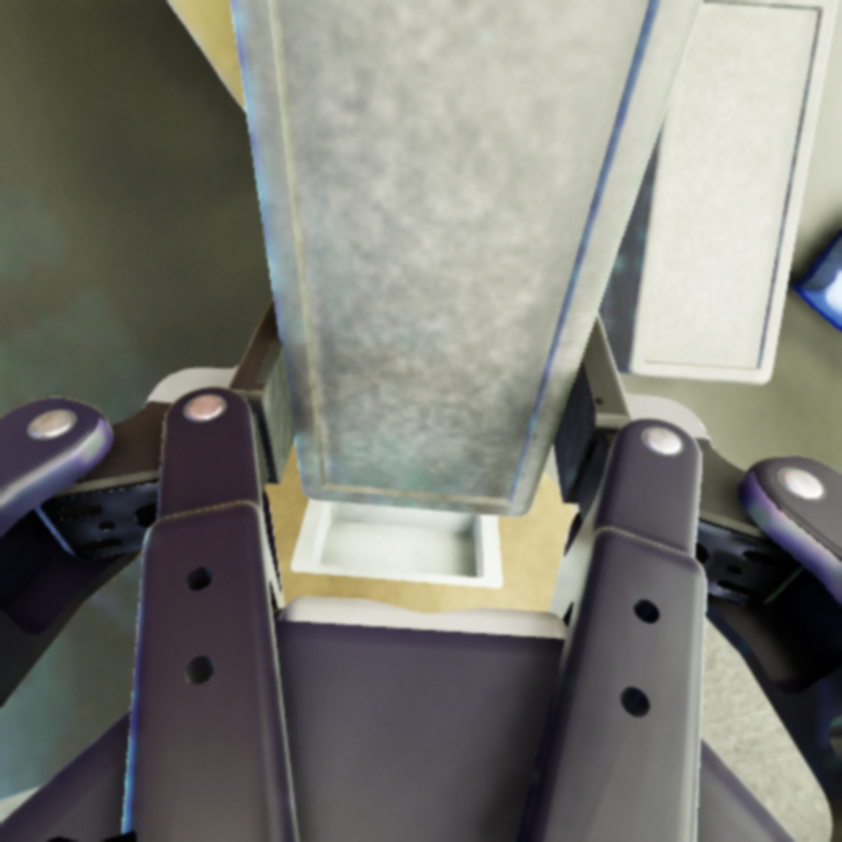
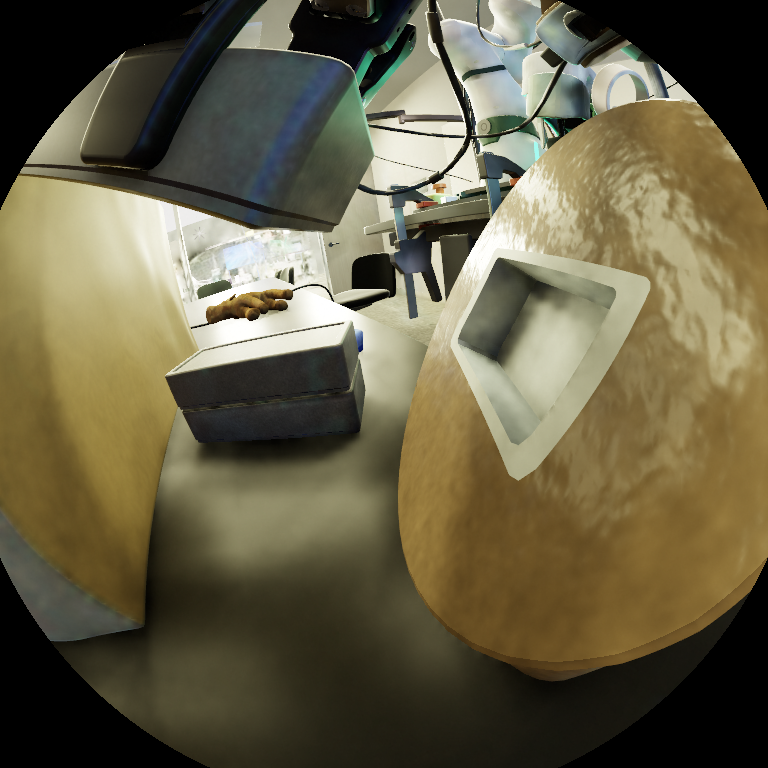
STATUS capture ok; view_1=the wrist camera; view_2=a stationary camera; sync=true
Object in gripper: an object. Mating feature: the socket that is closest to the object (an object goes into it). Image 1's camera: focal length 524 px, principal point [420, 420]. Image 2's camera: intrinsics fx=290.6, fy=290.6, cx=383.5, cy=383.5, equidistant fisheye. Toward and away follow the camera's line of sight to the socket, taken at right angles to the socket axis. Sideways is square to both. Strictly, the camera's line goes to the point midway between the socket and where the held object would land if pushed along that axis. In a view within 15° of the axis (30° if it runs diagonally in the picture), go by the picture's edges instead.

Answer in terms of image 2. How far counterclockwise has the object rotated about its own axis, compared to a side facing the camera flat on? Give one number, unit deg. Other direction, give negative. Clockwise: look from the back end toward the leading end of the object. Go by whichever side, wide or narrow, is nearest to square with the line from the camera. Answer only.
7.8
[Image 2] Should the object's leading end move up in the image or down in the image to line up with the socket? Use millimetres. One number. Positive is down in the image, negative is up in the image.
14.9
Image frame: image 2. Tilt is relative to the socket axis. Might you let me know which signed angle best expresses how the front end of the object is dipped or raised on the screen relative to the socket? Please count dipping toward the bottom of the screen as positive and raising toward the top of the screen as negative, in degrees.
+3.9°
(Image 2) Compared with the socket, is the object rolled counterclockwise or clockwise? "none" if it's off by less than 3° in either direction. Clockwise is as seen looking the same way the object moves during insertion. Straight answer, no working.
none
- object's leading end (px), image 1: [418, 466]
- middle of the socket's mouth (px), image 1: [400, 532]
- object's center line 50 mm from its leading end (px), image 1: [434, 287]
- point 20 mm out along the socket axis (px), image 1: [403, 491]
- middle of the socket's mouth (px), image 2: [508, 323]
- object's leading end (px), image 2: [341, 175]
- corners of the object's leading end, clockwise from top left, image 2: [356, 60], [377, 154], [336, 234], [265, 230]
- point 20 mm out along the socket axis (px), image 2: [428, 283]
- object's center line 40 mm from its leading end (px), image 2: [199, 139]
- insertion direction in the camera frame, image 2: [0.93, 0.35, 0.15]
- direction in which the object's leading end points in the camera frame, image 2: [0.90, 0.40, 0.18]
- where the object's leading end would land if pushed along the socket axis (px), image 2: [530, 262]
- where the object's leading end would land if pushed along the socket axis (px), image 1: [409, 573]
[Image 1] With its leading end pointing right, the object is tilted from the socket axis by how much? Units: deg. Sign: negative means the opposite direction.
0.1
